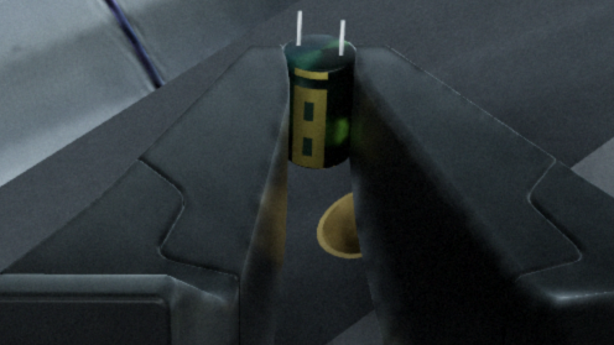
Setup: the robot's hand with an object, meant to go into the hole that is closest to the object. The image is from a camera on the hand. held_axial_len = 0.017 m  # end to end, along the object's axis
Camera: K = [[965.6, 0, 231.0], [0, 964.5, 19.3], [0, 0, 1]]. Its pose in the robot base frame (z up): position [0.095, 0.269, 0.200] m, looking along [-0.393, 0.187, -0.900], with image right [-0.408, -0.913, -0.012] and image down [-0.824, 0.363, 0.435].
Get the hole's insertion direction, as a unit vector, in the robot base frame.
[-1.00, 0.00, 0.00]
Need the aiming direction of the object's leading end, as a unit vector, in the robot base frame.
[-0.91, 0.40, -0.01]
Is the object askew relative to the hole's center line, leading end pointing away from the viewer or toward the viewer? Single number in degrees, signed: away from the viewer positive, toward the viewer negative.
5
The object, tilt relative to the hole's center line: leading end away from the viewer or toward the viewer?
Away
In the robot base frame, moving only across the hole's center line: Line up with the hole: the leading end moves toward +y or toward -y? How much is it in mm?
1 mm -y
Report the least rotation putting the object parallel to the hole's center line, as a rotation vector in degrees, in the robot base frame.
[0, 1, 24]
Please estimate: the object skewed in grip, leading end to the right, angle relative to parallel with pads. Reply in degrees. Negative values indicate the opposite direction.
0
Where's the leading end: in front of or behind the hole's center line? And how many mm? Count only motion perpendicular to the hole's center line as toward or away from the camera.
5 mm in front
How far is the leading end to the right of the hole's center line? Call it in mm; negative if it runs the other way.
-2
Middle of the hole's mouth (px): (363, 220)
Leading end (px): (315, 150)
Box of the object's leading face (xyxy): [279, 130, 351, 172]
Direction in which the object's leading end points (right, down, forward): [0.00, 0.89, 0.45]
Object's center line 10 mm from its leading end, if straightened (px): (281, 81)
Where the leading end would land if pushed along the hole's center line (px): (363, 250)
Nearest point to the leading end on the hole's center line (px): (317, 123)
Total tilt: 24 degrees
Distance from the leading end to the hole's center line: 6 mm
